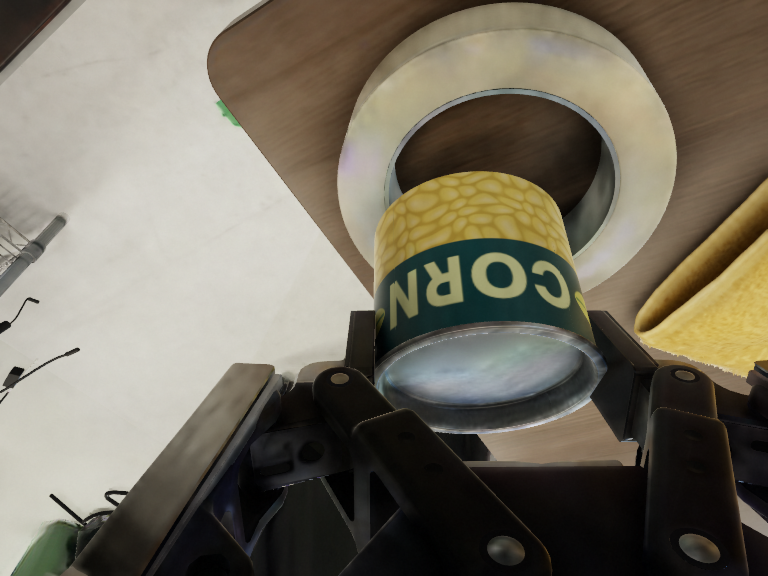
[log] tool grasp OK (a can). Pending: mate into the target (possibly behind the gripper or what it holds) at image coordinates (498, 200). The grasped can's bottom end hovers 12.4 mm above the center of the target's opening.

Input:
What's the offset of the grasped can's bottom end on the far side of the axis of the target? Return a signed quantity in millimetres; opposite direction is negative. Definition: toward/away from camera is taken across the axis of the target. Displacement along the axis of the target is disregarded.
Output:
7

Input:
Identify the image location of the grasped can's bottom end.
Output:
(466, 240)

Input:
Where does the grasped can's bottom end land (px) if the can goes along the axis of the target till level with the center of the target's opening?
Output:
(466, 219)

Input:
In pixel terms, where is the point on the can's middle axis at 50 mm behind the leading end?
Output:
(482, 370)

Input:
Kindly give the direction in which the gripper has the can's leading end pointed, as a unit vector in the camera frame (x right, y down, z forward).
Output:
[0.00, -0.80, 0.59]

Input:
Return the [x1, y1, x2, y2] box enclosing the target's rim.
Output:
[388, 93, 615, 281]

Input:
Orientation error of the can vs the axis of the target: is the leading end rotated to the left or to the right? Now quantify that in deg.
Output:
left, 4°

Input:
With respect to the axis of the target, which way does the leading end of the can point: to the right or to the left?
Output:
left

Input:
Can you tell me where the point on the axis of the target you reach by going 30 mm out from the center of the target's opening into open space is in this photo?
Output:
(503, 254)

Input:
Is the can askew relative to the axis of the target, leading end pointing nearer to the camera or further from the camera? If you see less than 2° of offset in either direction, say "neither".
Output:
nearer

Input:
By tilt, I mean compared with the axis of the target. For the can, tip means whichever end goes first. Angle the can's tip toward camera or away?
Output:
away
